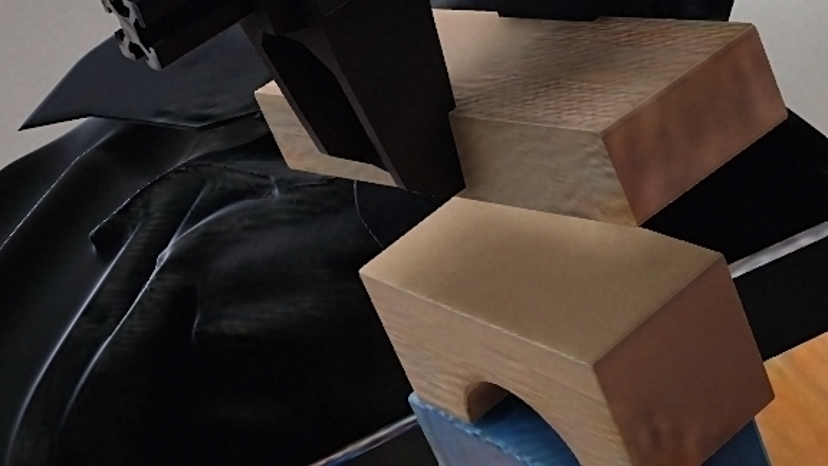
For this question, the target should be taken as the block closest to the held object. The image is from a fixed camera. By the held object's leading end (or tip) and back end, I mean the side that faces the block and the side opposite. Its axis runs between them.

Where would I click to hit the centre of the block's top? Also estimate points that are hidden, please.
(530, 261)
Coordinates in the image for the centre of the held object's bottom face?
(515, 146)
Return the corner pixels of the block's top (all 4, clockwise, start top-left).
(353, 270), (479, 172), (727, 250), (591, 366)
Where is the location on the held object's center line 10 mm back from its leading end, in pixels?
(490, 87)
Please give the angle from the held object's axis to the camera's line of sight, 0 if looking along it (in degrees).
70°
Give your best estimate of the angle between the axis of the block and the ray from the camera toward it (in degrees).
59°
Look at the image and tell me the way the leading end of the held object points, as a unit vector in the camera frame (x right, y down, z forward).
[0.39, 0.86, 0.34]
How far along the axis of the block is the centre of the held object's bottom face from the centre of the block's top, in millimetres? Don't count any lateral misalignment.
29.4 mm
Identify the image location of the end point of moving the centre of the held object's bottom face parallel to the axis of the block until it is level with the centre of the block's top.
(578, 301)
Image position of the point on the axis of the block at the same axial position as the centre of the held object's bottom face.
(467, 111)
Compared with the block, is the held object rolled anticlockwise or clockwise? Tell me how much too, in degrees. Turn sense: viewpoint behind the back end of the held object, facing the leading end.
0°
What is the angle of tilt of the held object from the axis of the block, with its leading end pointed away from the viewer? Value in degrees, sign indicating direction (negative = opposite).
-8
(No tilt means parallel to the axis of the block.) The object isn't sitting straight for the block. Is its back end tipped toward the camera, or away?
Away
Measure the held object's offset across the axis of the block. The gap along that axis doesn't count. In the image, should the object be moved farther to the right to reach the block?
No
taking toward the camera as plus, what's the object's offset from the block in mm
+16.6 mm
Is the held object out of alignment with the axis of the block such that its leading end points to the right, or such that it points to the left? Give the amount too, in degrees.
0°
